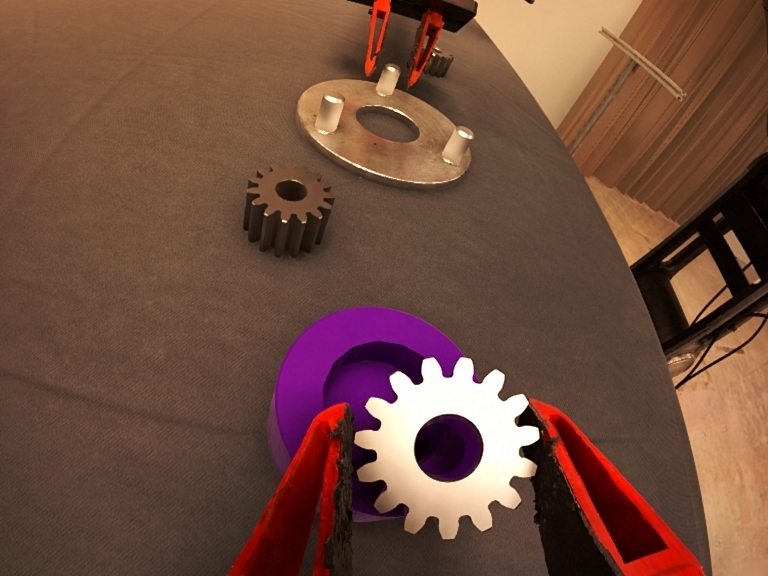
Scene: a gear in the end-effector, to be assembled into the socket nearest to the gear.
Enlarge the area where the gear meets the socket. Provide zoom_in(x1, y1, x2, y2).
zoom_in(150, 186, 540, 576)
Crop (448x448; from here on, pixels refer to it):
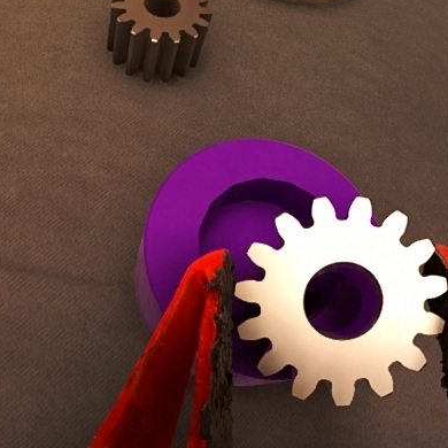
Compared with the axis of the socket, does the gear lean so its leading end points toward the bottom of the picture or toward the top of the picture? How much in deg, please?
13° up
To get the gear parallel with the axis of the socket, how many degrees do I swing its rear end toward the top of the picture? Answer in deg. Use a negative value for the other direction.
+13
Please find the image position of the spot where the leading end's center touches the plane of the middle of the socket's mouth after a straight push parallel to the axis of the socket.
[314, 310]
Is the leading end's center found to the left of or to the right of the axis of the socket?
right
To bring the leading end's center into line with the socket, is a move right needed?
no
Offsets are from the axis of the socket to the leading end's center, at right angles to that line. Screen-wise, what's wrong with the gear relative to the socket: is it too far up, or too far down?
It's too far down on the screen.
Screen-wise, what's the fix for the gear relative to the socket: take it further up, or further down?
Take it further up on the screen.
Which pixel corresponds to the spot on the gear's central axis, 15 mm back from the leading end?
[337, 301]
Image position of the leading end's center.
[331, 302]
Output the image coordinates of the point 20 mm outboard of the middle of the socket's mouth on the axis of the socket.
[305, 220]
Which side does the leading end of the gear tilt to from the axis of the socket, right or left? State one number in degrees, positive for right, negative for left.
+21
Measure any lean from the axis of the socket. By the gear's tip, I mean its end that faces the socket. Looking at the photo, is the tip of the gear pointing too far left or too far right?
It's pointing too far right.
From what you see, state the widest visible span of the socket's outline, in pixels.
156
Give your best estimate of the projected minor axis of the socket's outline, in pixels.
138
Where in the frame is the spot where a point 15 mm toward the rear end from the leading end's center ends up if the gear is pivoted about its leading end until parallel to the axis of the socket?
[361, 286]
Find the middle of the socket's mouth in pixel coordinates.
[276, 248]
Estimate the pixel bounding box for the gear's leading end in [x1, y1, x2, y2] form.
[245, 219, 414, 385]
